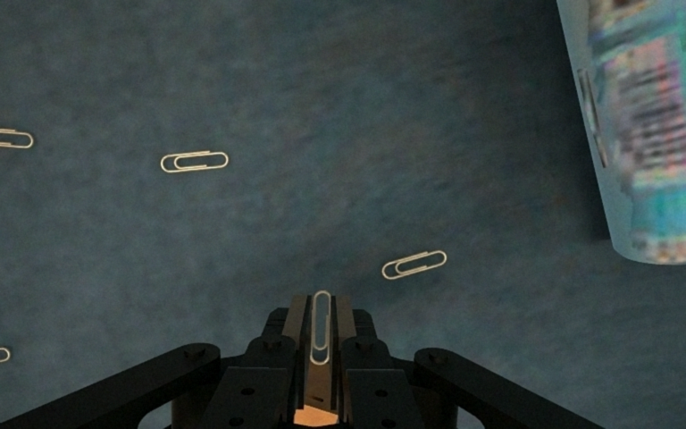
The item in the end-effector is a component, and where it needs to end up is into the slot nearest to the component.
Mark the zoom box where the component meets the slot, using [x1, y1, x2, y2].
[210, 249, 390, 429]
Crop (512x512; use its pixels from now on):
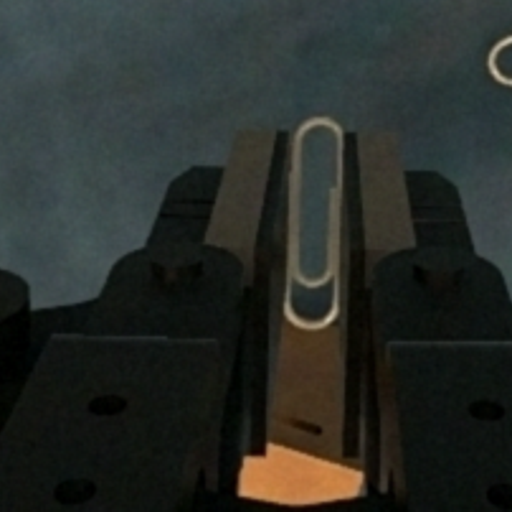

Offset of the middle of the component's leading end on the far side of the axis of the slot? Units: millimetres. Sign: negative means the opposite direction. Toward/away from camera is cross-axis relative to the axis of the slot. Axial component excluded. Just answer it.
-5

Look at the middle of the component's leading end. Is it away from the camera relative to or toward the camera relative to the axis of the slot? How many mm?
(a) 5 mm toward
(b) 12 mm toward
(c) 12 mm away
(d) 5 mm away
a

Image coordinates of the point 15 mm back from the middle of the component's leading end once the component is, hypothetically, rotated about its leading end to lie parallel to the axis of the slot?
(346, 224)

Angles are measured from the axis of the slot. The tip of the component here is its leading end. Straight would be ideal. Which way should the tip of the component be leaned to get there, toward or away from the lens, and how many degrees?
Toward the lens, 3°

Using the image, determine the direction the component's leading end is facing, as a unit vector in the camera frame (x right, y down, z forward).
[-0.04, 0.98, 0.17]

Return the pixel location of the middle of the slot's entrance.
(291, 421)

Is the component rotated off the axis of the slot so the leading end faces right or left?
Right

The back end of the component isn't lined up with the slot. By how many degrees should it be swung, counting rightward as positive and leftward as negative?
+16°

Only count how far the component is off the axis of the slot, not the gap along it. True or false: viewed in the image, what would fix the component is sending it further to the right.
True

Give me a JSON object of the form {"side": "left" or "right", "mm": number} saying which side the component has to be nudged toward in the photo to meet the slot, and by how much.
{"side": "right", "mm": 2}

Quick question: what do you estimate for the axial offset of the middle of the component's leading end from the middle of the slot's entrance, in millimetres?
16

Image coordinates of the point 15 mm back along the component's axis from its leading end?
(314, 220)

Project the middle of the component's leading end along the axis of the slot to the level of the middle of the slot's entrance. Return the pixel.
(274, 439)

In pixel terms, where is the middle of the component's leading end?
(310, 329)
